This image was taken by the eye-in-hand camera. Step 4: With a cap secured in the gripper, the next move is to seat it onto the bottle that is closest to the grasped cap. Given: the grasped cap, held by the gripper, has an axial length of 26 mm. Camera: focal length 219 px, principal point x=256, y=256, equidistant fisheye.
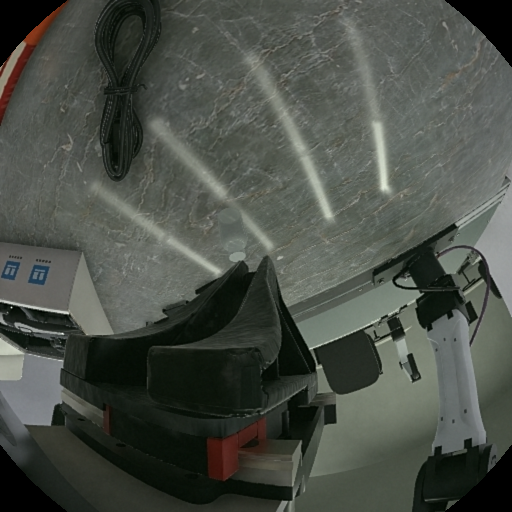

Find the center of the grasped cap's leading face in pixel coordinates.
x=254, y=276
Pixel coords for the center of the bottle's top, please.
x=237, y=257
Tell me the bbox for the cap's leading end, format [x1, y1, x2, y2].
[243, 271, 266, 280]
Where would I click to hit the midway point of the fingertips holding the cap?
x=250, y=255
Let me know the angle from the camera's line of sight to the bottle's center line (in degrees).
54°
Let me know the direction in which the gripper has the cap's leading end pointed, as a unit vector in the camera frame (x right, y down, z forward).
[-0.05, -0.88, 0.47]
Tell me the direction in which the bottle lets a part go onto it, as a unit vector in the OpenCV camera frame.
[-0.21, -0.79, 0.58]
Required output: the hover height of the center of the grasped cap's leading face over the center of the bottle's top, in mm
19 mm
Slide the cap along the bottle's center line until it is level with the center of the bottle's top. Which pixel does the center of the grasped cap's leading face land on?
x=249, y=253
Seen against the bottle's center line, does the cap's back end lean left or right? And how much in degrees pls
Left, 10°
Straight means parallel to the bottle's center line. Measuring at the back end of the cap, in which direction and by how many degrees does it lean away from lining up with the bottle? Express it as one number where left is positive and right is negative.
+10°
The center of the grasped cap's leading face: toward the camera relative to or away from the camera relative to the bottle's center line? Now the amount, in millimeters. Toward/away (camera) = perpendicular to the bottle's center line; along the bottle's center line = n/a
Toward, 1 mm
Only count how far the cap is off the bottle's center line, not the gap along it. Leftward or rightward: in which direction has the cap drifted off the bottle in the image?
Rightward
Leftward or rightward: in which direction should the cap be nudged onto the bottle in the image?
Leftward
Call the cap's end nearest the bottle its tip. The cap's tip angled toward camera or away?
toward
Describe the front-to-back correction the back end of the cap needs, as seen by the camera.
Leaning toward the camera
